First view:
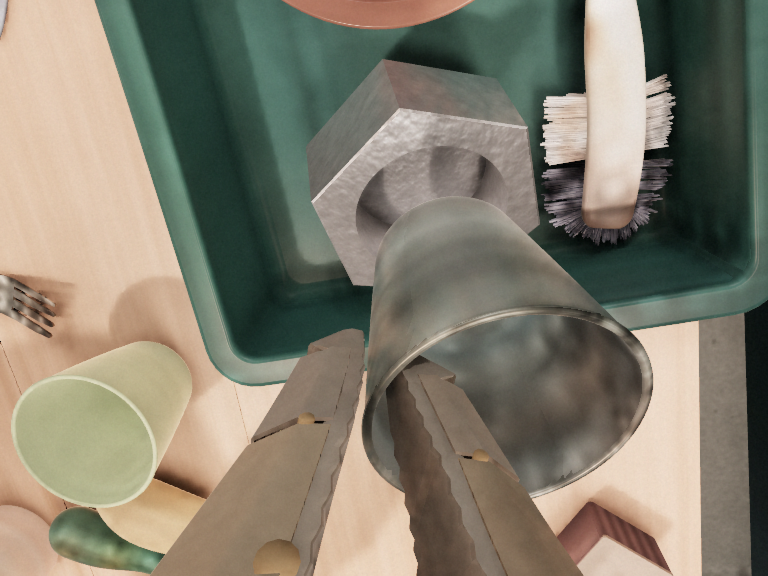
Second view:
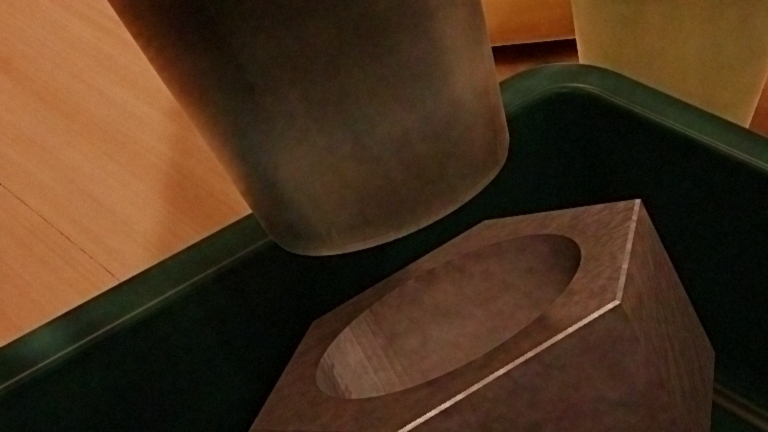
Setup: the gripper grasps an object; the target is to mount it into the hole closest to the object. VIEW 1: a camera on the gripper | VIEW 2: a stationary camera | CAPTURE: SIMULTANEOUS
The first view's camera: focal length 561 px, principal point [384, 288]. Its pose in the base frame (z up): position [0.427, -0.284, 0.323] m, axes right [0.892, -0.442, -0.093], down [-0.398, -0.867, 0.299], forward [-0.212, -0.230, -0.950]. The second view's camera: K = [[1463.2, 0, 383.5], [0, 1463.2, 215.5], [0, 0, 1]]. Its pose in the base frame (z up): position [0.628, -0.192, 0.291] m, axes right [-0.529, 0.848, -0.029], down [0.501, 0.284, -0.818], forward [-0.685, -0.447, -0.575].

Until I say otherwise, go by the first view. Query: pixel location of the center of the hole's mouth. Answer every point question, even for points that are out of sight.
[432, 214]

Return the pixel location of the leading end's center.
[447, 258]

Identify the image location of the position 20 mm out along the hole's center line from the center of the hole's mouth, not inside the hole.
[442, 244]

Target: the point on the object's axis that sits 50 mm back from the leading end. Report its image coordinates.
[479, 346]

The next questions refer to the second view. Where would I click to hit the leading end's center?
[391, 191]

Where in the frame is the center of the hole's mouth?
[446, 312]

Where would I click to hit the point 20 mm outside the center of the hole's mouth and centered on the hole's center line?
[405, 236]

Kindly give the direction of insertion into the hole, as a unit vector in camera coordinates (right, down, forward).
[0.46, 0.85, 0.27]

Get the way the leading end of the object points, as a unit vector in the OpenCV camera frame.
[0.37, 0.85, 0.39]

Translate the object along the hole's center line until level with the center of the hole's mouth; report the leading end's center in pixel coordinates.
[455, 311]

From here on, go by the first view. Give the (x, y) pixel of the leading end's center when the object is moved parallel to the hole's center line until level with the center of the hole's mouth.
[430, 209]

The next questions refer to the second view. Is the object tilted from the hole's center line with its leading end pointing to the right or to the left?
Left

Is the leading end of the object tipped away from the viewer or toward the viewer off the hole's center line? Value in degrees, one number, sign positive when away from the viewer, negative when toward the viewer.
7

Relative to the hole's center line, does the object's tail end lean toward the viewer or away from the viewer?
Toward

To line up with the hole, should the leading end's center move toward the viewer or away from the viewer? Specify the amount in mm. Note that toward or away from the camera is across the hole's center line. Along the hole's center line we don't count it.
Away, 2.4 mm

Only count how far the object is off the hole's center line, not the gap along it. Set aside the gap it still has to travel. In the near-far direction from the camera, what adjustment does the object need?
Move it farther from the camera.

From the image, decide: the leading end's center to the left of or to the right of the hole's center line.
Right
